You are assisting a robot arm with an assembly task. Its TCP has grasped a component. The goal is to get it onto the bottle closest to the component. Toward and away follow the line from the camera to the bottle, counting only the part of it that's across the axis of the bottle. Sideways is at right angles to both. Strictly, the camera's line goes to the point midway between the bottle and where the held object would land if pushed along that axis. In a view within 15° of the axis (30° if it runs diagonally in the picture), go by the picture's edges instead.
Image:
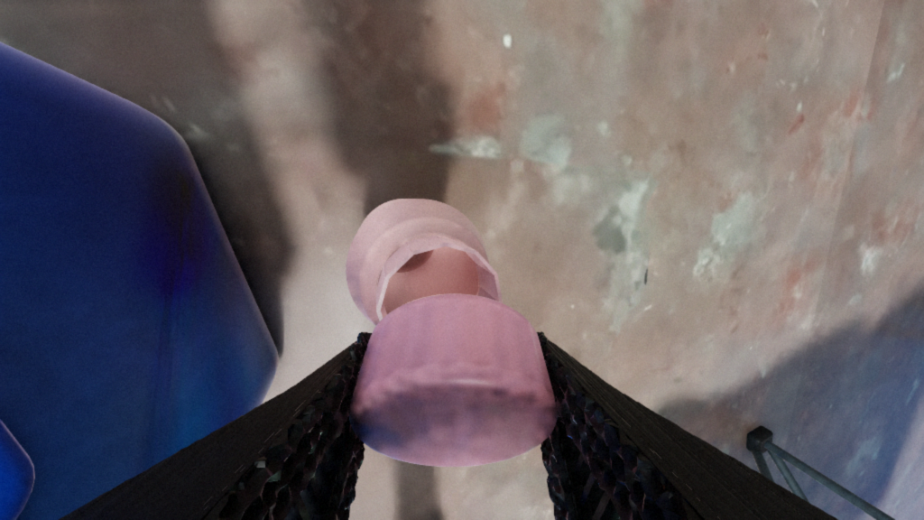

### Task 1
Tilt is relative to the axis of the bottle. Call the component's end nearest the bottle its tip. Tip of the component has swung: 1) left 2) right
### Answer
2
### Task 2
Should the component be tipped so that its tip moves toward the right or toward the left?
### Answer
Its tip should move toward the left.
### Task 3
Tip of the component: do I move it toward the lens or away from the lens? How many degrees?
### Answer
Away from the lens, 18°
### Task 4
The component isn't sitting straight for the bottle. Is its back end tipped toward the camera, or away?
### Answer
Away
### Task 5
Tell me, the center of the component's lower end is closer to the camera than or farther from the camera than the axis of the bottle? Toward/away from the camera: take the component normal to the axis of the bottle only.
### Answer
farther
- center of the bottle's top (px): (443, 306)
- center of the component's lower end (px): (454, 348)
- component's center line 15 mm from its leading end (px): (454, 393)
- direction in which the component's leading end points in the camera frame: [-0.01, -0.61, 0.79]
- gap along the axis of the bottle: 15.8 mm
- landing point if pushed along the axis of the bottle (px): (444, 327)
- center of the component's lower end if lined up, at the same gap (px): (454, 324)
